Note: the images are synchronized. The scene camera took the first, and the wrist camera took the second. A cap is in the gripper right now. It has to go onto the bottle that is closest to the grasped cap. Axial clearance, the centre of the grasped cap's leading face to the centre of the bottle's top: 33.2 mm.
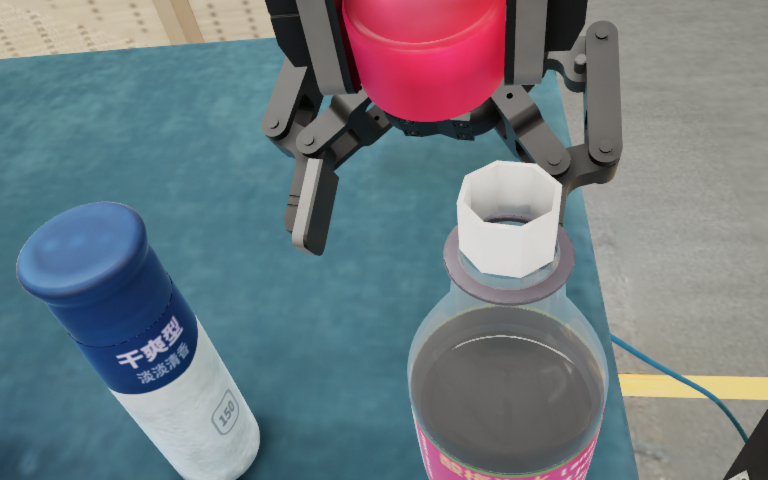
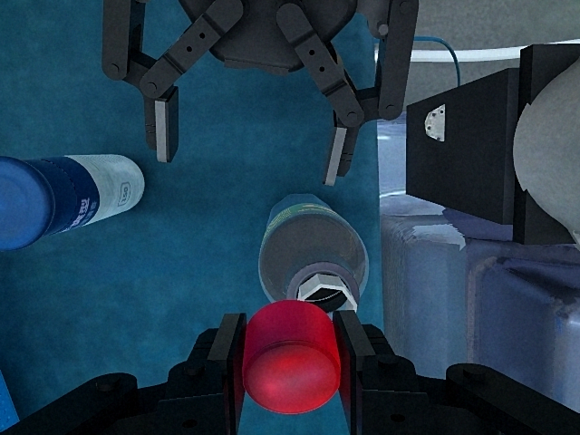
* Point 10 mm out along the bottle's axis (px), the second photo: (330, 321)
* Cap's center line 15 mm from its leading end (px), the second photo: (291, 369)
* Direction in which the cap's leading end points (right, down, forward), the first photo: [0.15, 0.44, 0.89]
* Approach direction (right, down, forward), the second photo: [-0.02, -0.14, 0.99]
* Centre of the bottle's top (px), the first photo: (509, 193)
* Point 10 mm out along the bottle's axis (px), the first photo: (510, 160)
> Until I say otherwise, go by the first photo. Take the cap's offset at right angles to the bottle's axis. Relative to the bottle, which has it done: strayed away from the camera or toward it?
away
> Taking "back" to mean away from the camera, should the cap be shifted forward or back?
forward
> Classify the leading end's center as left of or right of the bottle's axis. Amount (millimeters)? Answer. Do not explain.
Left, 15.7 mm
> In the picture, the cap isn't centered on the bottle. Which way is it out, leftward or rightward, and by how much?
Leftward, 15.7 mm
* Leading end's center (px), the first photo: (432, 61)
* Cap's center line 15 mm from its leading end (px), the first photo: (425, 4)
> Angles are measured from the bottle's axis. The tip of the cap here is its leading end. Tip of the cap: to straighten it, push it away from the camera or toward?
Toward
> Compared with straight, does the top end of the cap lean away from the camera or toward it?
toward
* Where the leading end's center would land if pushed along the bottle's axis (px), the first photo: (441, 184)
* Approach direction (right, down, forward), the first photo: [0.12, 0.68, 0.72]
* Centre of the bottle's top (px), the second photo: (327, 312)
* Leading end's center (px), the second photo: (290, 337)
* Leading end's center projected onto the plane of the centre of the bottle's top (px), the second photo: (288, 305)
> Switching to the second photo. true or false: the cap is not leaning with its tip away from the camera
true
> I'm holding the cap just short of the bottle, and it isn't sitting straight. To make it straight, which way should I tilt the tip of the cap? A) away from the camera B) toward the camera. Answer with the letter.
A
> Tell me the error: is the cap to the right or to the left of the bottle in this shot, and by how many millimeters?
To the left, 15.0 millimeters
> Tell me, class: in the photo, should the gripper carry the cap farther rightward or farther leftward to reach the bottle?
It should carry it farther rightward.
